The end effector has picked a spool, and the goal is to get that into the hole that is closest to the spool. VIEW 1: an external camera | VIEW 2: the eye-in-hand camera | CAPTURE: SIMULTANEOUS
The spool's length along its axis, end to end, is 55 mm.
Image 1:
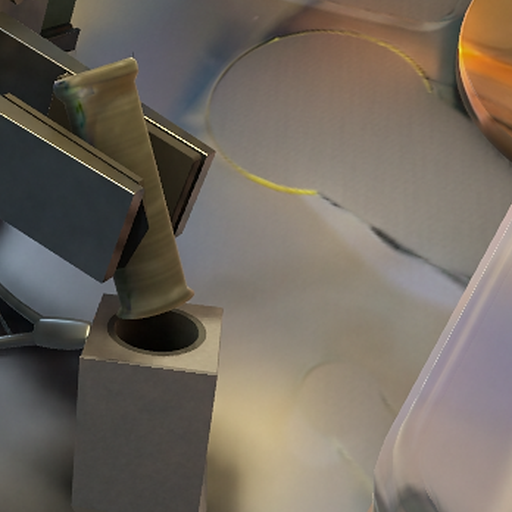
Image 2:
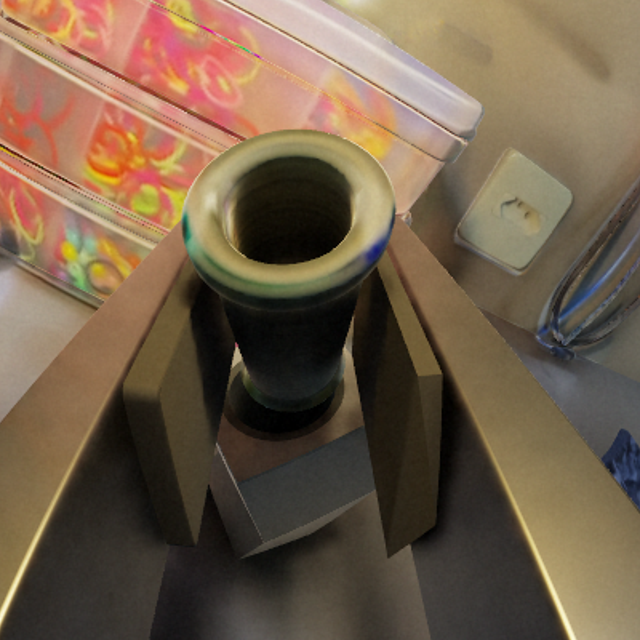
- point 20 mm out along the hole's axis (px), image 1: (164, 253)
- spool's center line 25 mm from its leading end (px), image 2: (287, 325)
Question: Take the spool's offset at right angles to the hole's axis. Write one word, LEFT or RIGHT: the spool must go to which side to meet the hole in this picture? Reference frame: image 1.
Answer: RIGHT
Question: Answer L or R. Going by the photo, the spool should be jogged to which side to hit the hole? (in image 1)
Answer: R
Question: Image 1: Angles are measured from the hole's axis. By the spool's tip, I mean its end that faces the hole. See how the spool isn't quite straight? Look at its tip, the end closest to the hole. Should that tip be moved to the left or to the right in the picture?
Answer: Left
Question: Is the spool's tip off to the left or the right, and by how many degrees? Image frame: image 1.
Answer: The right, 21°
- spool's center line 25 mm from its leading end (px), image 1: (126, 201)
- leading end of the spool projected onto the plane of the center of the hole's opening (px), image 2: (295, 387)
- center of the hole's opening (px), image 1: (156, 329)
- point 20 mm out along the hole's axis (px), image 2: (272, 328)
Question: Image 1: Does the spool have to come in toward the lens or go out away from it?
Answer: out
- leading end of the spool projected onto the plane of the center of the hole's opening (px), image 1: (152, 334)
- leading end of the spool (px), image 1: (155, 303)
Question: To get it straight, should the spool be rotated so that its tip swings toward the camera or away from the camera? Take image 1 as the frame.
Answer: Away from the camera
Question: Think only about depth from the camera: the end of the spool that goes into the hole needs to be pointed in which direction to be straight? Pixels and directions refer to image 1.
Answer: Away from the camera
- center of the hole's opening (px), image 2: (282, 389)
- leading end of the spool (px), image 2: (292, 364)
